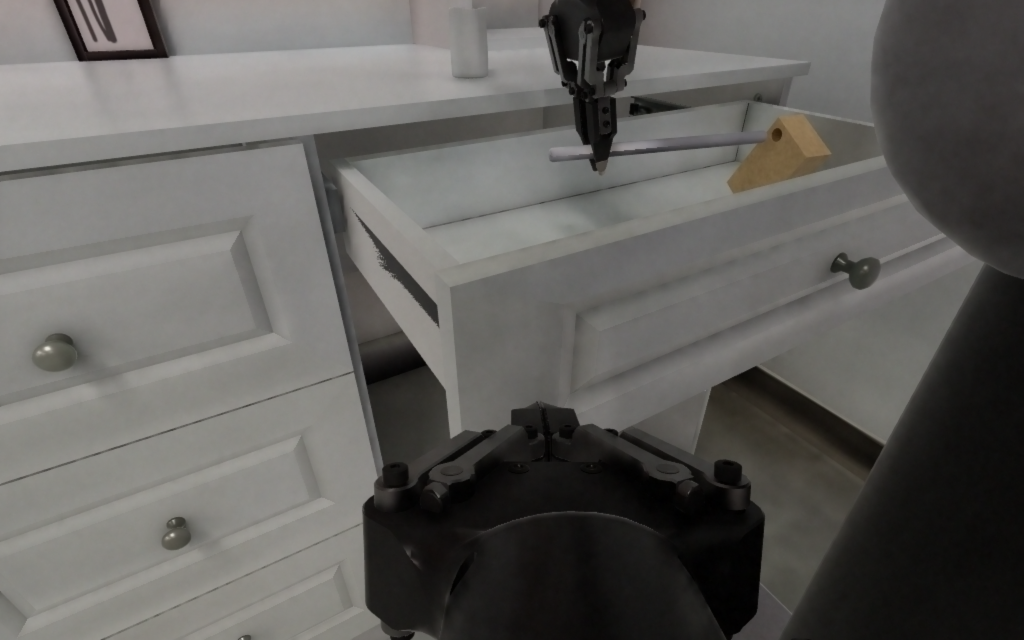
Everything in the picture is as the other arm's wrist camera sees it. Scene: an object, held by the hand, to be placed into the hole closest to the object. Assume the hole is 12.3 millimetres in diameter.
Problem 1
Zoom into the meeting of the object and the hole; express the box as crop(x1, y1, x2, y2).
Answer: crop(730, 80, 830, 180)
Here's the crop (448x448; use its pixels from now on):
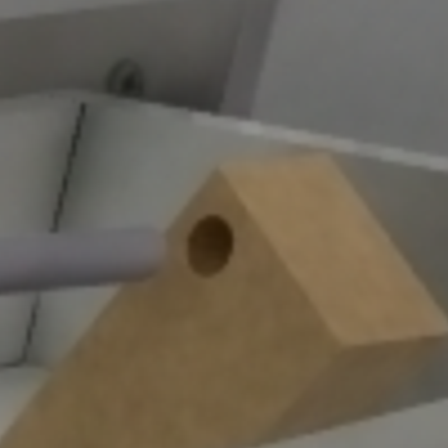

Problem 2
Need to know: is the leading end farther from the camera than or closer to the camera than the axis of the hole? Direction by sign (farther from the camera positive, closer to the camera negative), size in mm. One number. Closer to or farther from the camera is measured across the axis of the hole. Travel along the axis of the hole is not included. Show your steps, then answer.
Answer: Leading end at (150, 252), hole at (209, 246)
Gap along the axis ≈ 20.1 mm
Pushed straight in, it lands at (227, 244)
Its miss has a component of 17.7 px closer to the camera
Scale that way ≈ 3.86 px/mm
Offset = 17.7 / 3.86 = 4.6 mm
Final answer: -4.6

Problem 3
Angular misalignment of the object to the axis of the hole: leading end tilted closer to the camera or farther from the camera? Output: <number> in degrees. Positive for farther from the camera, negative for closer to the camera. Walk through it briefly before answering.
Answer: Leading end at (150, 252)
30 mm back along its center line: (32, 263)
If it were straight, that would be at (32, 266)
The difference has a component of 0.4 px closer to the camera
At about 3.63 px/mm, that's 0.4 / 3.63 = 0.1 mm
Its rear end leans asin(0.1 / 30) = 0° that way
Final answer: 0
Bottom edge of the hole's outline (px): (208, 277)
